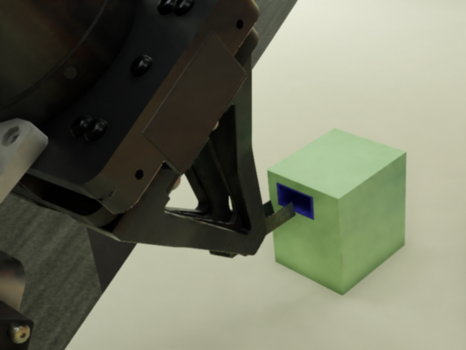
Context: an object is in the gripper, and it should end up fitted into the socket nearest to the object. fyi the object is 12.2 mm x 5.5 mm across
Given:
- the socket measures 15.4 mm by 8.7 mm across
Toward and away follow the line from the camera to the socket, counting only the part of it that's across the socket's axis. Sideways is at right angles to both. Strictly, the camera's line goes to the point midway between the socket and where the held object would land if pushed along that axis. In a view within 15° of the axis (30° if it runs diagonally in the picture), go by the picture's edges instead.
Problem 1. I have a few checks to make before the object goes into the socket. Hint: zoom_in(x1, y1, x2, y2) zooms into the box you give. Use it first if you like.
zoom_in(260, 140, 360, 240)
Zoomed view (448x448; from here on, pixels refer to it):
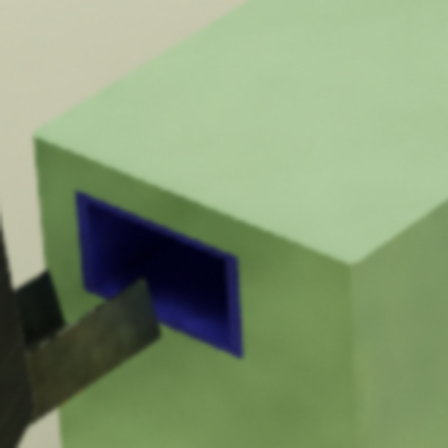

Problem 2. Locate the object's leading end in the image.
[103, 302]

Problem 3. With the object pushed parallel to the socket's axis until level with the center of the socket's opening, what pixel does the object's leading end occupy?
[129, 285]

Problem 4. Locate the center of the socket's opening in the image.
[158, 273]

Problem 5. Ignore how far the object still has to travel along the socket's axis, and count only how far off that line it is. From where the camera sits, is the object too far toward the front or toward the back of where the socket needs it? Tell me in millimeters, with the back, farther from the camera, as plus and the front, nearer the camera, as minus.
+4.3 mm

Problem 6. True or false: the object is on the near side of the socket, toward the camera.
False

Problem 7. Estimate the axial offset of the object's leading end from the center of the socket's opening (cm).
0.33 cm

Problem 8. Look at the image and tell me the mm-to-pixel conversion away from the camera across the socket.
7.3

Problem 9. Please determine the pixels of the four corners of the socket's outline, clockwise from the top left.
[87, 201], [225, 259], [230, 347], [94, 287]

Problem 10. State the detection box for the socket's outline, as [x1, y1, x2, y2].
[87, 201, 230, 347]

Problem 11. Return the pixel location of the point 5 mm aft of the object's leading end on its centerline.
[63, 329]

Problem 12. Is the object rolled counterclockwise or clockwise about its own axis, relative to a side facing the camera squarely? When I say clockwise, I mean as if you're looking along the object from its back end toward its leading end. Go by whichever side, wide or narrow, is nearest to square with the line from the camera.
Clockwise

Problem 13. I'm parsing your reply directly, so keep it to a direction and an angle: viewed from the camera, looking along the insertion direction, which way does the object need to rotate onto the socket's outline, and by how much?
clockwise 17°

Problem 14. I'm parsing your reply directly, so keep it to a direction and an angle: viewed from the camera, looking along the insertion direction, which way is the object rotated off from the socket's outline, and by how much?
counterclockwise 17°
